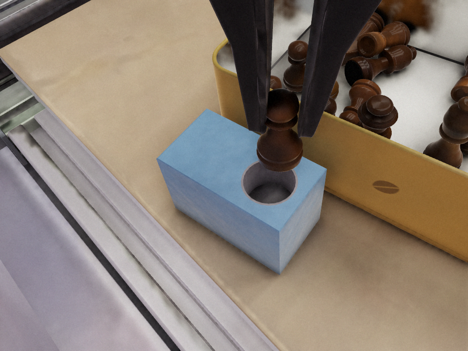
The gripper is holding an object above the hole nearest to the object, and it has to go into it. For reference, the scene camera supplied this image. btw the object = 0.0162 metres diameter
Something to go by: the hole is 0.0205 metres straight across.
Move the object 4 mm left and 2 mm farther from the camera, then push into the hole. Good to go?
No. Tilt the object's top 6.6° closer to the camera, pivoting on its bottom. Then make that move, and guide it straight in.
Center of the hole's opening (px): (269, 181)
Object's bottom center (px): (279, 157)
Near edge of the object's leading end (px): (280, 173)
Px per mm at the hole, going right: 2.6
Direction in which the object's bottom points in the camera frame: [0.06, 0.66, 0.75]
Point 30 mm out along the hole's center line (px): (267, 131)
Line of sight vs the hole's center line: 34.1°
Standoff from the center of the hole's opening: 17 mm
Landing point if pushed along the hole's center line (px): (279, 184)
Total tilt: 6.7°
